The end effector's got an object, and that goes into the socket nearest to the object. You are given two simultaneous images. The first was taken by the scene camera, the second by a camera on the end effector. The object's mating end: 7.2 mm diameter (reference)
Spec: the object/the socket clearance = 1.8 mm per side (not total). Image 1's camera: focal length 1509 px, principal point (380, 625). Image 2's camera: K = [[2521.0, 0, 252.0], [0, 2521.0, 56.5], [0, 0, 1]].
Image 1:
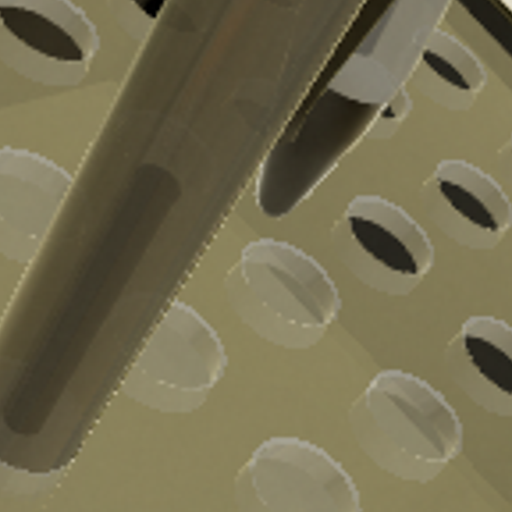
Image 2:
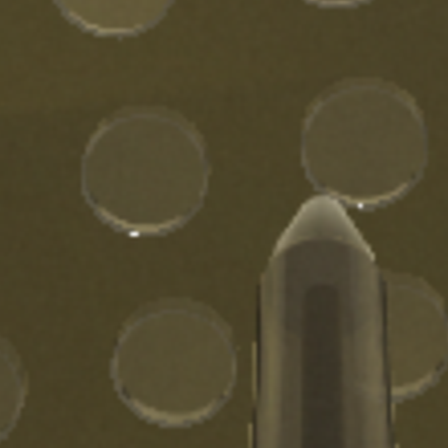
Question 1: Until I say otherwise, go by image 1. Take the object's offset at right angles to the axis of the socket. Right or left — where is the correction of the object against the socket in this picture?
Left

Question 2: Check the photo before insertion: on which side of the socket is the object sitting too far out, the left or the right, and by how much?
The right, 1.3 mm

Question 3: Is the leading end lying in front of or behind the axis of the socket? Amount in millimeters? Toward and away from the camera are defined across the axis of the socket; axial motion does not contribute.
3.8 mm behind

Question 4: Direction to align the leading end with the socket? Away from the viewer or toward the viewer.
Toward

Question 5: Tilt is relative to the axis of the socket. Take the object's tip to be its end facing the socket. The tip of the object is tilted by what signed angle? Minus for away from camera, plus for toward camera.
+3°

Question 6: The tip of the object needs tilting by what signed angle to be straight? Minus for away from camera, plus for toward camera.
-3°
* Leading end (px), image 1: (270, 209)
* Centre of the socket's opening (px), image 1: (169, 340)
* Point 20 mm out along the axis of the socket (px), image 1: (266, 186)
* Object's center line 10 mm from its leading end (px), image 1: (317, 116)
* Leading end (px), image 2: (322, 211)
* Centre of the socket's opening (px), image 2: (364, 148)
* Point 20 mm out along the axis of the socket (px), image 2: (369, 219)
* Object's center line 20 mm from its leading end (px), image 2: (322, 318)
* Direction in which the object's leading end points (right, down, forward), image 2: [0.02, -0.36, 0.93]
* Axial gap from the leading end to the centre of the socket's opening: 15.9 mm
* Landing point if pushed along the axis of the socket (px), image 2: (320, 155)
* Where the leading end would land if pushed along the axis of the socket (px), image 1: (194, 327)

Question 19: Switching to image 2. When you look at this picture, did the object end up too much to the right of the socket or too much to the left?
left
